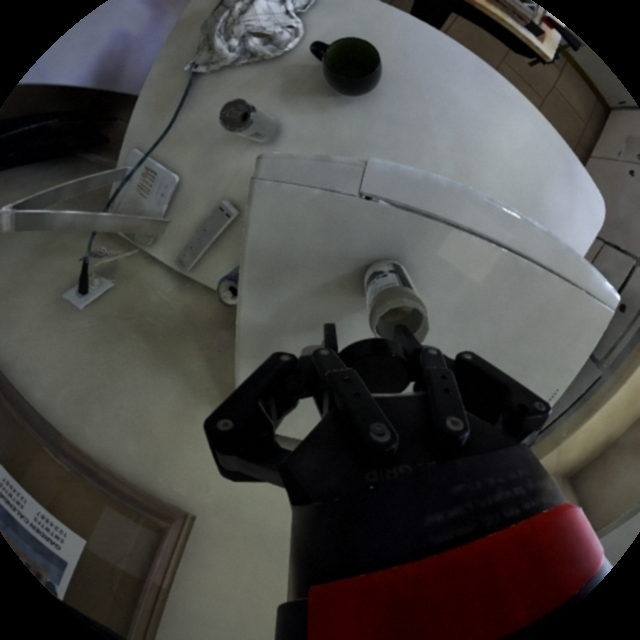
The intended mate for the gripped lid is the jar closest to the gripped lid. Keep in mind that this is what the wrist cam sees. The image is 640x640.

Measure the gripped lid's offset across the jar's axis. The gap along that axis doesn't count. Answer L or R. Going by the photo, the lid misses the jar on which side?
L

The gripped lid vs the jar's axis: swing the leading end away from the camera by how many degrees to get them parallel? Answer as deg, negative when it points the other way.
10

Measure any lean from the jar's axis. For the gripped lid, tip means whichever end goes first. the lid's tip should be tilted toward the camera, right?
no
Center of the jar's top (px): (401, 329)
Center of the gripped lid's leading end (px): (371, 366)
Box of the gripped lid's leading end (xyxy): [332, 337, 408, 389]
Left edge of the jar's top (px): (373, 335)
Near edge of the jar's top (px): (397, 304)
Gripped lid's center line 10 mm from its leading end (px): (373, 379)
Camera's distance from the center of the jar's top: 17.8 cm
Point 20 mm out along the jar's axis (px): (406, 347)
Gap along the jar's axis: 31.6 mm
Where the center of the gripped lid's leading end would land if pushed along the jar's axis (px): (368, 335)
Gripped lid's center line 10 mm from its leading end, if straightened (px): (371, 377)
